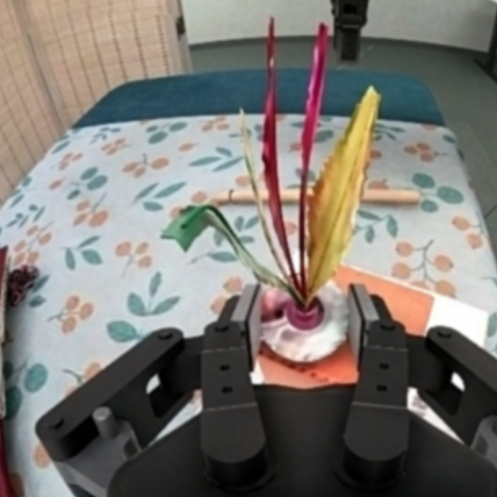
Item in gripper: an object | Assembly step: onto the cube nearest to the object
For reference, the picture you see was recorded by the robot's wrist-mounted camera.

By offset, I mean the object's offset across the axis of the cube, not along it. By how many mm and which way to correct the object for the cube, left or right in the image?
21 mm right
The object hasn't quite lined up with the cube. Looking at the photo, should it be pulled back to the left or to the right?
It should be pulled back to the right.
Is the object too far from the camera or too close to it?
Too close to the camera, by 7 mm.
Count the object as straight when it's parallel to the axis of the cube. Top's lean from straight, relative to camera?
10° toward the camera.
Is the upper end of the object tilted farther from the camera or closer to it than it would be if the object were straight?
closer
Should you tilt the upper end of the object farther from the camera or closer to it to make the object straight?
farther
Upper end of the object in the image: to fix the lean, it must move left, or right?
left
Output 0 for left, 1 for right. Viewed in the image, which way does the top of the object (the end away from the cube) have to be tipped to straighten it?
0
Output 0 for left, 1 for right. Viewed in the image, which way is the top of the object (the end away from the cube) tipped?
1
